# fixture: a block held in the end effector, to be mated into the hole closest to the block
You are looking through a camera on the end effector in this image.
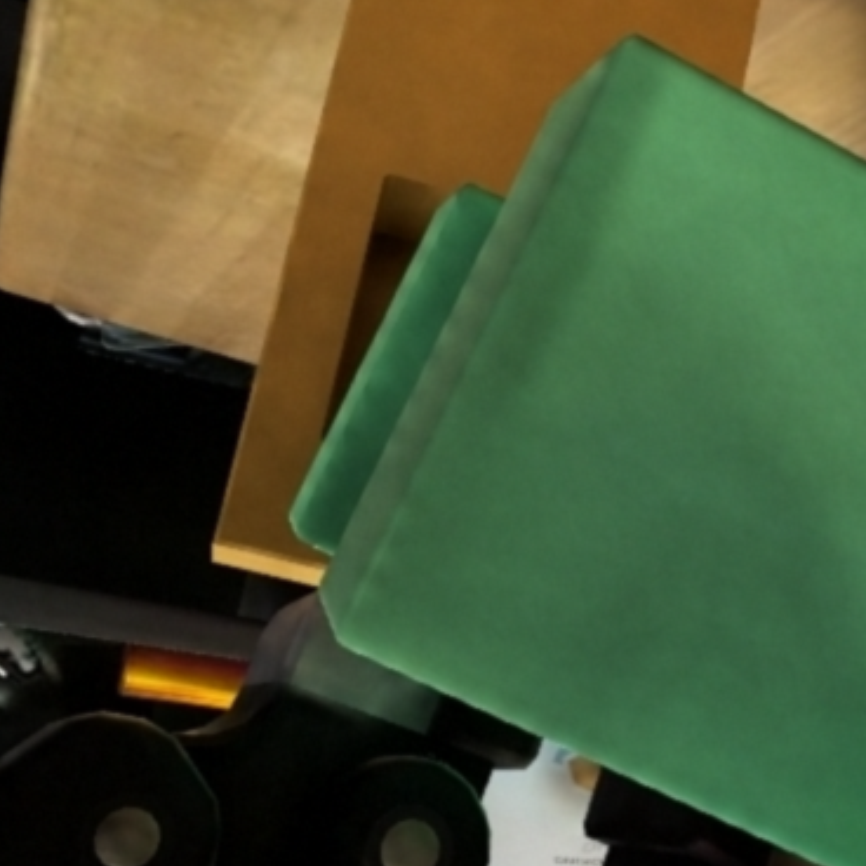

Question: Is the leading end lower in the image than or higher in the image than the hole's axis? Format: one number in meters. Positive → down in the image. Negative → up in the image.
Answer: 0.020

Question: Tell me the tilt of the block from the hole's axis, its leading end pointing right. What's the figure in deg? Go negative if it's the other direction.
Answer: 1

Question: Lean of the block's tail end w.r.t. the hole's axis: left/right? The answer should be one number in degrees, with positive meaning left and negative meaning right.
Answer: 1

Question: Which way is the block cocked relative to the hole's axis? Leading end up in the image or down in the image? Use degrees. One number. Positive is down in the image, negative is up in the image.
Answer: -10

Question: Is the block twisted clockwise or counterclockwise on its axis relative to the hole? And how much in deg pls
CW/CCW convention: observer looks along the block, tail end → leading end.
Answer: 12° clockwise

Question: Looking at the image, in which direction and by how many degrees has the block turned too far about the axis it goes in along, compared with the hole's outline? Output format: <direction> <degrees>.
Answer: clockwise 12

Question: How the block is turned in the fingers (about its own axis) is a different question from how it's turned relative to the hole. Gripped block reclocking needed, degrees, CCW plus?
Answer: +2°

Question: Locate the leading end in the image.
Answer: (519, 439)

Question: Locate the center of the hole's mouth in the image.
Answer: (491, 341)

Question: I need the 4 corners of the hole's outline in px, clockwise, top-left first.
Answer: (385, 172), (654, 247), (599, 511), (319, 441)

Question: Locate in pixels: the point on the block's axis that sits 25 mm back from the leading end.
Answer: (575, 448)

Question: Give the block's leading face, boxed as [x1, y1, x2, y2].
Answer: [285, 204, 743, 666]

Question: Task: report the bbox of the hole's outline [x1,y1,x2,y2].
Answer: [319, 172, 654, 511]

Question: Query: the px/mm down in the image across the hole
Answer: 7.2

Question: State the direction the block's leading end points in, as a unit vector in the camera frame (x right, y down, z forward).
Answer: [-0.15, -0.06, 0.99]

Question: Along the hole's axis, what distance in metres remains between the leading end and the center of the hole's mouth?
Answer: 0.040 m

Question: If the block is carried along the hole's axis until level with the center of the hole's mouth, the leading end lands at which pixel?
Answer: (455, 482)
